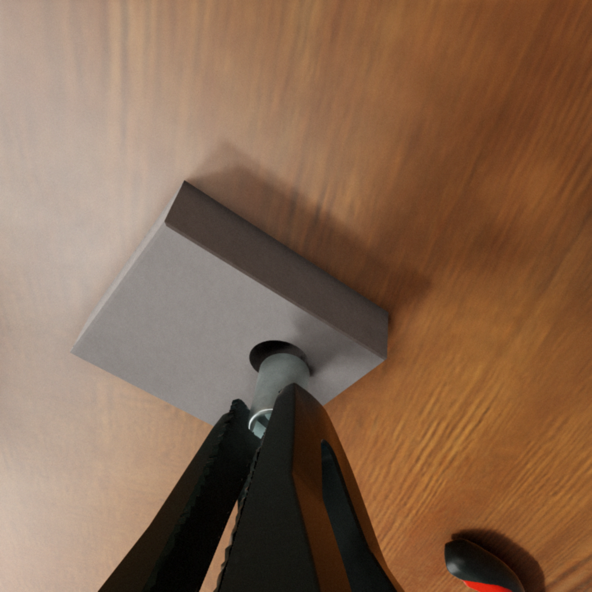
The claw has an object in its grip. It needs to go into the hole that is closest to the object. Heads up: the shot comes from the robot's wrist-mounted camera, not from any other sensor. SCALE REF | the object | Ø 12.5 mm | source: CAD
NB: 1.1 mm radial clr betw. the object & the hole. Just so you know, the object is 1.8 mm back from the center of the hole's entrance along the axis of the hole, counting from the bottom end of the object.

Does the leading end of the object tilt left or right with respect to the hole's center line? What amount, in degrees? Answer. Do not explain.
left, 1 degree
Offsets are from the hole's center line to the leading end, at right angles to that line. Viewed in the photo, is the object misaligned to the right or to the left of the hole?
Right
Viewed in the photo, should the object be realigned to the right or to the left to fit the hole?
Left
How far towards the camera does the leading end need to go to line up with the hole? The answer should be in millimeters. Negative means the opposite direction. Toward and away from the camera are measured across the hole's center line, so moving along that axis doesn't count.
1.6
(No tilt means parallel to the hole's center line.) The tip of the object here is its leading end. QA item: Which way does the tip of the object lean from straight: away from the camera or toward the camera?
The tip leans 11° away from the camera.
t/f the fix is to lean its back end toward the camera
false
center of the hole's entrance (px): (278, 361)
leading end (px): (284, 372)
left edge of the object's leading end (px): (259, 367)
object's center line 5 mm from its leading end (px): (282, 385)
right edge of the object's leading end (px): (309, 376)
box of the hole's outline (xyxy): [249, 340, 308, 381]
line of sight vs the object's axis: 39 degrees
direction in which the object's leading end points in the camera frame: [0.09, -0.51, 0.85]
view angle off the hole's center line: 49 degrees
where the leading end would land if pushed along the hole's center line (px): (285, 366)
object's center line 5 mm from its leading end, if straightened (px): (281, 388)
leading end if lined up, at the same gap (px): (277, 366)
